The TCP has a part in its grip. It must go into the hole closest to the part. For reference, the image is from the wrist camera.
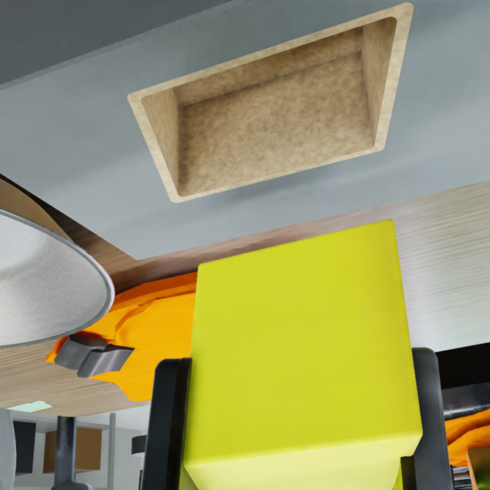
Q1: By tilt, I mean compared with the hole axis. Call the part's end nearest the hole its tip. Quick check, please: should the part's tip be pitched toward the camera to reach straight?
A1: Yes
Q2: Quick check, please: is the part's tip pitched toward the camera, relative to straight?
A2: No
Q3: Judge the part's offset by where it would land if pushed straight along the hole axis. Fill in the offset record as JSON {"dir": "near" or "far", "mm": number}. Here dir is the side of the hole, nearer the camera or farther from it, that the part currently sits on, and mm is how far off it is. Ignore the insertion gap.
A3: {"dir": "far", "mm": 23.1}
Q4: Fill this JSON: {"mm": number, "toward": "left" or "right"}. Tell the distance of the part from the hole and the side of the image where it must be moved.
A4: {"mm": 2.7, "toward": "left"}
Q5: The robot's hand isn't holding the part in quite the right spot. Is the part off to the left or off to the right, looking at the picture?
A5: It's off to the right.
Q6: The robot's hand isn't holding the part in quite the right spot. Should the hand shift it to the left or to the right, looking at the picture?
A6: It should shift it to the left.
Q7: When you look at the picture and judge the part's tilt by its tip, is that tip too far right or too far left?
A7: The tip is too far right.
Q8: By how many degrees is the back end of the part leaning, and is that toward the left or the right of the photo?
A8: 3°, toward the left.
